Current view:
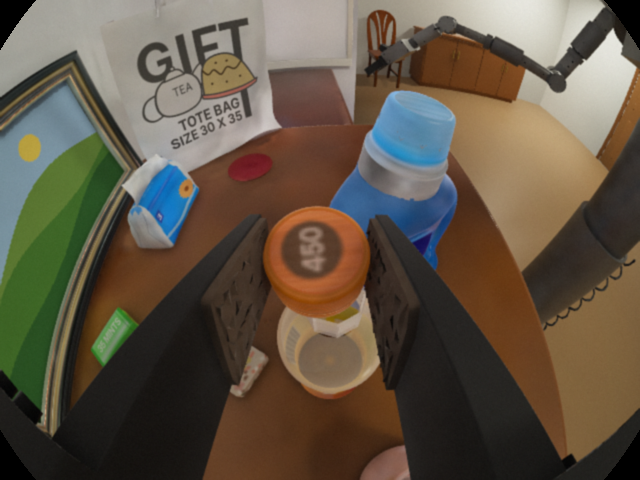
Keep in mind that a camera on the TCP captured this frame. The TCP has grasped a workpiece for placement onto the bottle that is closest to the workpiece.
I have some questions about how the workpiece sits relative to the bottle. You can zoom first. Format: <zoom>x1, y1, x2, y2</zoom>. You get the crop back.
<zoom>240, 200, 410, 370</zoom>
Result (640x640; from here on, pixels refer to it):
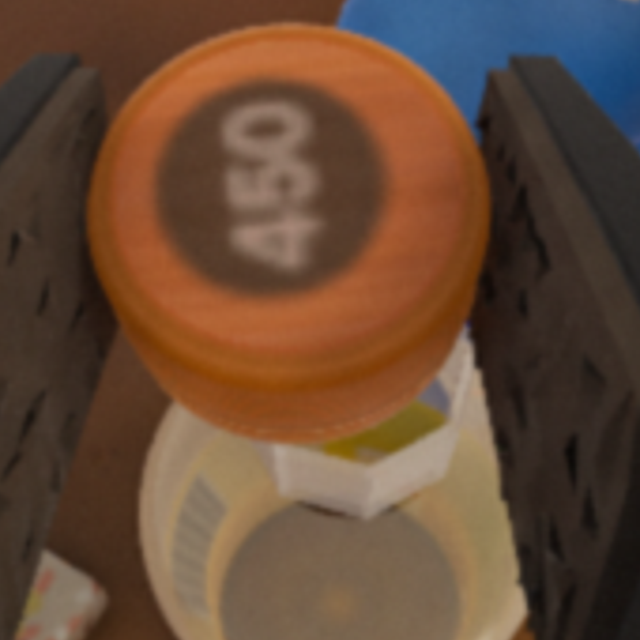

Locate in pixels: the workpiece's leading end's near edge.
[293, 445]

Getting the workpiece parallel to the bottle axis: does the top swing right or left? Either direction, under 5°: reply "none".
none

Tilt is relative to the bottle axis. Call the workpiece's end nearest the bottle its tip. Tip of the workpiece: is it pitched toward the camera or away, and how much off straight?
Away, 9°

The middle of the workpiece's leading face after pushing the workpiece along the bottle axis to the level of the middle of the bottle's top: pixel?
[300, 350]

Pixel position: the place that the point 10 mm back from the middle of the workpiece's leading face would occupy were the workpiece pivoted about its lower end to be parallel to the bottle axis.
[291, 214]

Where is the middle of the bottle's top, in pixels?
[355, 360]

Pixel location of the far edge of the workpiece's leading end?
[296, 123]

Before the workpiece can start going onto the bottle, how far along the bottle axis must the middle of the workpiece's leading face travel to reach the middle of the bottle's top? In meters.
0.0163 m

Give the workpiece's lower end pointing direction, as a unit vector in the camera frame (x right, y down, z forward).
[0.03, 0.48, 0.88]

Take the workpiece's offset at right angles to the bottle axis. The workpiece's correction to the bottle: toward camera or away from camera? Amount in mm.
Toward camera, 1.2 mm.

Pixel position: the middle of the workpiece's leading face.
[295, 274]
